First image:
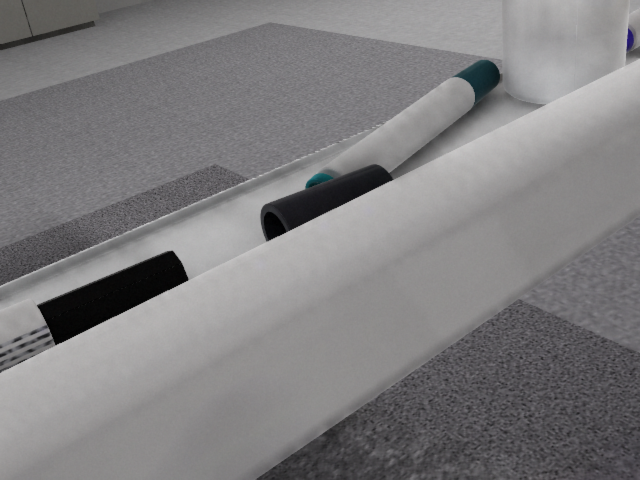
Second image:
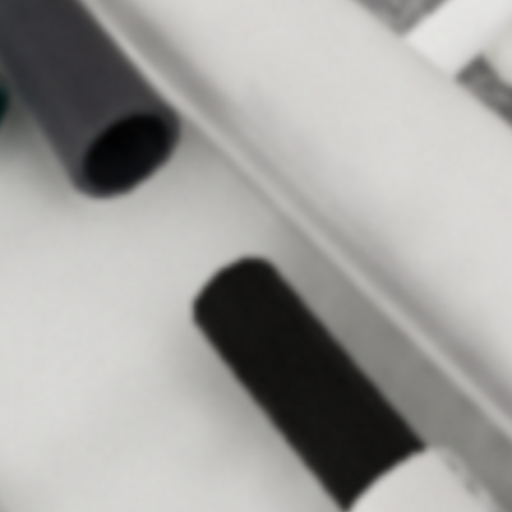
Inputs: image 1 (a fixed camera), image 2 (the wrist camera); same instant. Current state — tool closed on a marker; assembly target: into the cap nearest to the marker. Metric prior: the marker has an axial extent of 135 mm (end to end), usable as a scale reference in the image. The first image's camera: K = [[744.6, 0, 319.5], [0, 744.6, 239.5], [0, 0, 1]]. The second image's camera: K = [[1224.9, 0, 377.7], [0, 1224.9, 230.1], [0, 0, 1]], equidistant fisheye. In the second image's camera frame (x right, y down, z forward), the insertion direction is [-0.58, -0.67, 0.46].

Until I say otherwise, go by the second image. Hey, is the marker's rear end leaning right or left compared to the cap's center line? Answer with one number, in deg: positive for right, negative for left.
1.5
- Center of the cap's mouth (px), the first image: [278, 234]
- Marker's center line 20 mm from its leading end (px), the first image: [111, 300]
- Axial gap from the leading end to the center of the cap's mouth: 3.28 cm
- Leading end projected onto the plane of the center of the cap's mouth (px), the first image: [277, 230]

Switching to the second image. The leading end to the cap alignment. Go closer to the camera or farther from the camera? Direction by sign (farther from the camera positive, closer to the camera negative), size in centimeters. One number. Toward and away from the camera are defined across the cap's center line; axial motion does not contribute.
0.17

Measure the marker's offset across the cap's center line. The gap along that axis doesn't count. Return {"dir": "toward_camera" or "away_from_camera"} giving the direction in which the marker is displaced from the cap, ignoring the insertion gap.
{"dir": "toward_camera"}
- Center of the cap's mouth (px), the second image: [125, 150]
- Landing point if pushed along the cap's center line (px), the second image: [122, 144]
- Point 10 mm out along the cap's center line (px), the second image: [156, 191]
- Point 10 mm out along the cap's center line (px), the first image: [249, 247]
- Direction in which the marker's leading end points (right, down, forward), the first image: [0.81, -0.37, 0.46]
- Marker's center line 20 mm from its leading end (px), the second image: [312, 391]
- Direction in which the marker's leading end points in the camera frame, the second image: [-0.60, -0.65, 0.46]
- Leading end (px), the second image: [231, 291]
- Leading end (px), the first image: [178, 271]

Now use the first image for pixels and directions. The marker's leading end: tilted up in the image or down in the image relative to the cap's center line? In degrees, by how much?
0.5 degrees up
